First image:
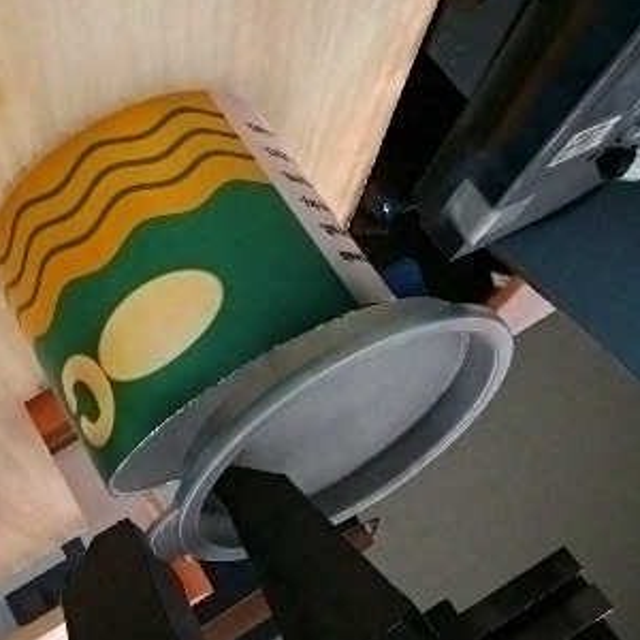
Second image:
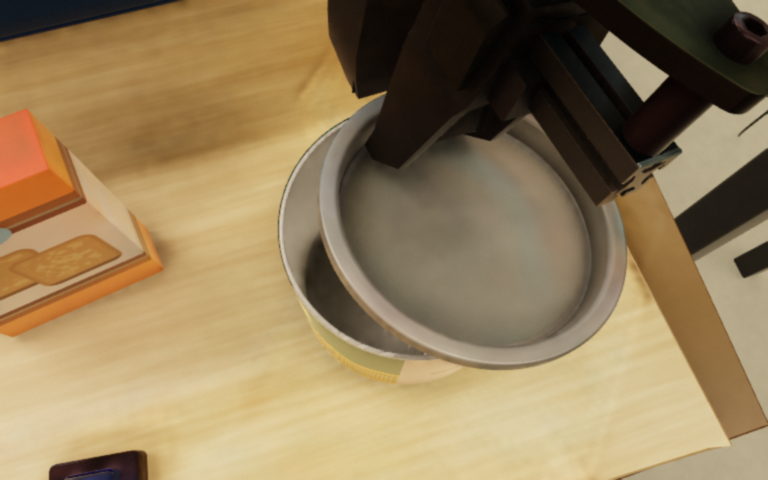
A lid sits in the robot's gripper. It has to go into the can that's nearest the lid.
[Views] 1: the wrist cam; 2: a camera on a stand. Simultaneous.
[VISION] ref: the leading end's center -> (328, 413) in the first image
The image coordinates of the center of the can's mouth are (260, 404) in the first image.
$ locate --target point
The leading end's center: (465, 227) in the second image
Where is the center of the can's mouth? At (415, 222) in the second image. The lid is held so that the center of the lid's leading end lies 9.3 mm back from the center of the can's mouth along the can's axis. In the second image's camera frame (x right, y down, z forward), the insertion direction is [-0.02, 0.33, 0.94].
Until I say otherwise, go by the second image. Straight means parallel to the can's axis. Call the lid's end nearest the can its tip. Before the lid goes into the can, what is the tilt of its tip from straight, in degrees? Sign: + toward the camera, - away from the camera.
+12°
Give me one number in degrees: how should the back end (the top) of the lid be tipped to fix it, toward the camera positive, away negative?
+12°
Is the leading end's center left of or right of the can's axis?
Right
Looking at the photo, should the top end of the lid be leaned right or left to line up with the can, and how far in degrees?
Left, 9°
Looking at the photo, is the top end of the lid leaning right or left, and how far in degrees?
Right, 9°
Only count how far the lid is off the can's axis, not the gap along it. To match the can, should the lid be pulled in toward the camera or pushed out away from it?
Pushed out
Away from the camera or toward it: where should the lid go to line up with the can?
Away from it
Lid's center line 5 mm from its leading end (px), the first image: (343, 434)
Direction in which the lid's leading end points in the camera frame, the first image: [-0.47, -0.72, 0.51]
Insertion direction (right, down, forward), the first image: [-0.53, -0.80, 0.27]
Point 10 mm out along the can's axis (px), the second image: (418, 205)
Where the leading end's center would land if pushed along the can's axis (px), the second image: (459, 241)
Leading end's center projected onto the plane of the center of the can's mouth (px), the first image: (300, 370)
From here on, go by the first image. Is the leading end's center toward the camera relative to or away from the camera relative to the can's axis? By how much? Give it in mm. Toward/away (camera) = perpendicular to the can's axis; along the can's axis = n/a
Toward, 5.8 mm
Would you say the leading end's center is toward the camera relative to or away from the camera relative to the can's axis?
Toward
